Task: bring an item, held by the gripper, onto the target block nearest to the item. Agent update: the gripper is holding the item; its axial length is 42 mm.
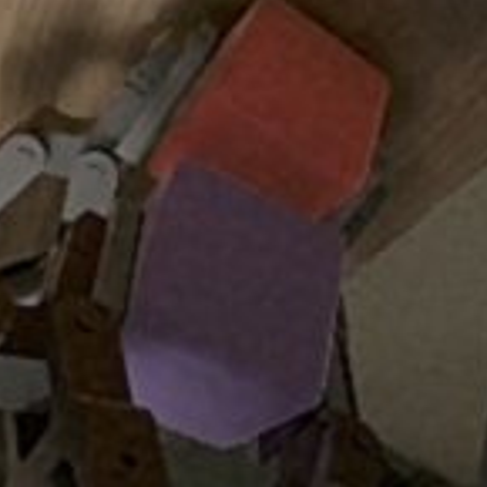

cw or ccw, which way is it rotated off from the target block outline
ccw
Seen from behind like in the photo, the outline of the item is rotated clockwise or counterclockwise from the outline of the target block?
counterclockwise
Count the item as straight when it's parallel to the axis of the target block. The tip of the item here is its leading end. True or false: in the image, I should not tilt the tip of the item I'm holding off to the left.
True
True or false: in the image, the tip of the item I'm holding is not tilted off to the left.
False
